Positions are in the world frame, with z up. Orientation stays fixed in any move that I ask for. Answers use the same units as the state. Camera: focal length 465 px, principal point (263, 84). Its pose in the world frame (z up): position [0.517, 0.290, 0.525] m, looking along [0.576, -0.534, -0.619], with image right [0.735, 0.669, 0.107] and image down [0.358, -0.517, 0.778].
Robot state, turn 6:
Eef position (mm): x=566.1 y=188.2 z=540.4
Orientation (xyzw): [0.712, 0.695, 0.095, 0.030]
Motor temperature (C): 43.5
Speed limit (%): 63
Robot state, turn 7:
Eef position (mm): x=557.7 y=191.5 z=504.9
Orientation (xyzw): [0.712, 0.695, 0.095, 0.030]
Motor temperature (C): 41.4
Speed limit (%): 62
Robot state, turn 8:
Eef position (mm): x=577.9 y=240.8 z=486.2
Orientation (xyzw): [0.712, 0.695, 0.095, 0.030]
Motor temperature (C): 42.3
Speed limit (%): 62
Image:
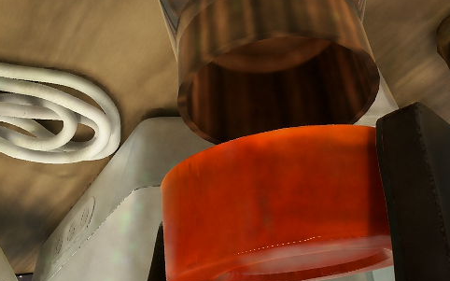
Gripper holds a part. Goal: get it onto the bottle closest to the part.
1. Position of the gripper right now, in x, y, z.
x=577.9 y=240.8 z=486.2
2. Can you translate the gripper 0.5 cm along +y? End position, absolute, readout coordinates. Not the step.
x=577.9 y=245.8 z=486.2
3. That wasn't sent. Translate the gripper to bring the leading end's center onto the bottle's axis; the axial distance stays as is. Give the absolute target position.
x=574.2 y=244.3 z=486.2
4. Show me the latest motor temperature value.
42.3 C
